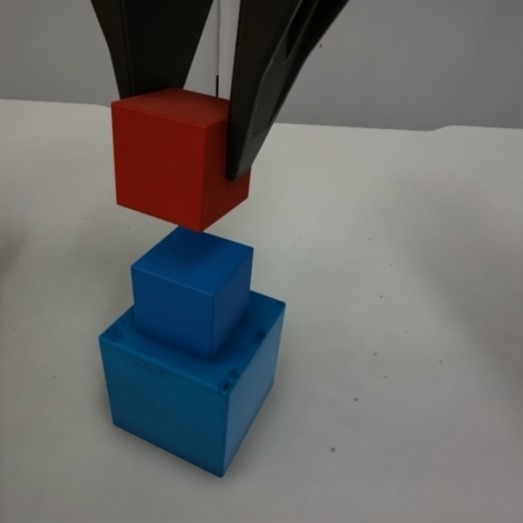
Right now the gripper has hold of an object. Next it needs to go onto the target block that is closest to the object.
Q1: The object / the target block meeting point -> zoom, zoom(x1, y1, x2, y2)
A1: zoom(60, 60, 330, 330)
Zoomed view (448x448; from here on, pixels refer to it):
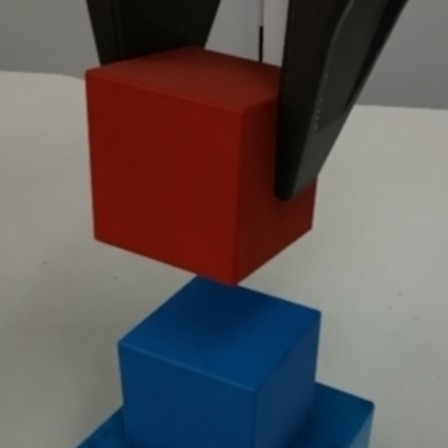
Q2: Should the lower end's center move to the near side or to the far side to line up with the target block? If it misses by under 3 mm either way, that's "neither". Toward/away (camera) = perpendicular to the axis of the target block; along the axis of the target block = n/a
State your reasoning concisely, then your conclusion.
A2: Lower end at [208, 235], target block at [224, 324]
Gap along the axis ≈ 18.4 mm
Pushed straight on, it lands at [209, 318]
Its miss has a component of 5.5 px to the far side
Scale that way ≈ 2.88 px/mm
Offset = 5.5 / 2.88 = 1.9 mm
Final answer: neither
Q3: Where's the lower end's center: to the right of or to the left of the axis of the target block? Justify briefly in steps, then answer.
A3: Lower end at [208, 235], target block at [224, 324]
Gap along the axis ≈ 18.4 mm
Pushed straight on, it lands at [209, 318]
Its miss has a component of 14.4 px left
Scale that way ≈ 5.17 px/mm
Offset = 14.4 / 5.17 = 2.8 mm
Final answer: Left
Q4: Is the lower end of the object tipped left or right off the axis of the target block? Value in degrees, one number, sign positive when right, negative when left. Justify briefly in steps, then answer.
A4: Lower end at [208, 235]
20 mm back along its center line: [212, 126]
If it were straight, that would be at [207, 128]
The difference has a component of 4.8 px right
At about 6.05 px/mm, that's 4.8 / 6.05 = 0.8 mm
Its rear end leans asin(0.8 / 20) = 2° that way, so its lower end points left
Final answer: -2
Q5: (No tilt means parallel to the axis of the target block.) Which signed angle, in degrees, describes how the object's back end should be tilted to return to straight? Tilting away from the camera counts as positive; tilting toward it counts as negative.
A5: -3°
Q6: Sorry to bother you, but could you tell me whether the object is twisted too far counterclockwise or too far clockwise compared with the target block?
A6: Clockwise
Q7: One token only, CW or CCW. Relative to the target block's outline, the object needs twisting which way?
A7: CCW
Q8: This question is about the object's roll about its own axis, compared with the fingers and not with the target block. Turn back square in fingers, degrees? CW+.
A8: -2°
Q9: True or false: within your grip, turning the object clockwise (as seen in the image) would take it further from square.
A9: True
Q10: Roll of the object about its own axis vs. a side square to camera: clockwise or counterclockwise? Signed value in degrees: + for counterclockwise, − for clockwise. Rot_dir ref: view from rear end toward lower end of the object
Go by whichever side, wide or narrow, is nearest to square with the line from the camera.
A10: -32
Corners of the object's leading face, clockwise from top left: [92, 240], [188, 192], [313, 230], [234, 289]
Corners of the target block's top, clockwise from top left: [113, 340], [198, 271], [323, 309], [255, 390]
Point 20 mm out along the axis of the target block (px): [224, 232]
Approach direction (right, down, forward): [-0.08, 0.82, 0.57]
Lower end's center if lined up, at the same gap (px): [224, 240]
